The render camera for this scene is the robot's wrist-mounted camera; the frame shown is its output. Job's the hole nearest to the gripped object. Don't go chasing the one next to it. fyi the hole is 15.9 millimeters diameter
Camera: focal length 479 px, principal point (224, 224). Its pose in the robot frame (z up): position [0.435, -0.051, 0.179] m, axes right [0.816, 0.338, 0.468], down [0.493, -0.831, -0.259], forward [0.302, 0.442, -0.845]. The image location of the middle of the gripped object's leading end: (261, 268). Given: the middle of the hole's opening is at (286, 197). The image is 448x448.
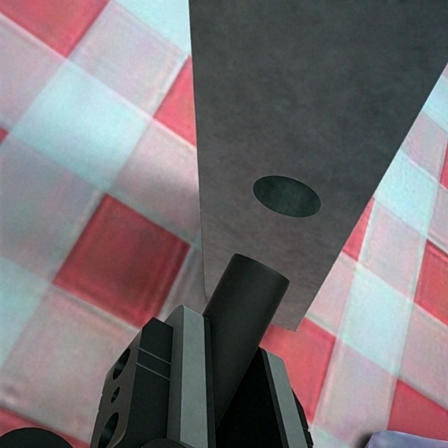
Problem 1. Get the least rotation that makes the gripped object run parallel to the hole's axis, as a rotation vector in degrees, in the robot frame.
[-17, 0, 0]
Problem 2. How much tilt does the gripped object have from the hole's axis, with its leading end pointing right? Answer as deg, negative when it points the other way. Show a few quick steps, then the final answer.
Leading end at (261, 268)
20 mm back along its center line: (221, 347)
If it were straight, that would be at (233, 349)
The difference has a component of 11.9 px left
At about 4.57 px/mm, that's 11.9 / 4.57 = 2.6 mm
Its rear end leans asin(2.6 / 20) = 7° that way, so its leading end points right
Final answer: 7
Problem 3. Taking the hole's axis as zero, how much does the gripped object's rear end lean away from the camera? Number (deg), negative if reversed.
15
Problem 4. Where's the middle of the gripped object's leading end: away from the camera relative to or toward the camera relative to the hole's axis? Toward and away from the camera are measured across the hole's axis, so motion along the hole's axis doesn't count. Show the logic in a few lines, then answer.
Leading end at (261, 268), hole at (286, 197)
Gap along the axis ≈ 14.1 mm
Pushed straight in, it lands at (278, 218)
Its miss has a component of 22.1 px away from the camera
Scale that way ≈ 2.15 px/mm
Offset = 22.1 / 2.15 = 10.3 mm
Final answer: Away
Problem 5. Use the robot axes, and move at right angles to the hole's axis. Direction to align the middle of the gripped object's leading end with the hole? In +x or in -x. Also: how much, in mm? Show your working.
Move right ≈ 0.0 mm, along [0.90, 0.00, 0.44]
Move away from the camera ≈ -10.3 mm, along [0.44, 0.00, -0.90]
x: 0.0 × 0.9 + -10.3 × 0.44 = -4.5 mm
Final answer: -x, 4.5 mm
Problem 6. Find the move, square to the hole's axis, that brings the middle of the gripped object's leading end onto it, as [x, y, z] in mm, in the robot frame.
[-4.5, 0.0, 9.2]
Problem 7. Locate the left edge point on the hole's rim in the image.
(253, 186)
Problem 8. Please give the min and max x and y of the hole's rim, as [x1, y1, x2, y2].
[252, 175, 320, 217]
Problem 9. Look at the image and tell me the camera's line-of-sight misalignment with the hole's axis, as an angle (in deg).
58°
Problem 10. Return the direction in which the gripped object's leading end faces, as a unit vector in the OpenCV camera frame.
[0.46, -0.87, 0.18]
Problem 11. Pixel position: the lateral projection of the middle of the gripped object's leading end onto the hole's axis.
(267, 250)
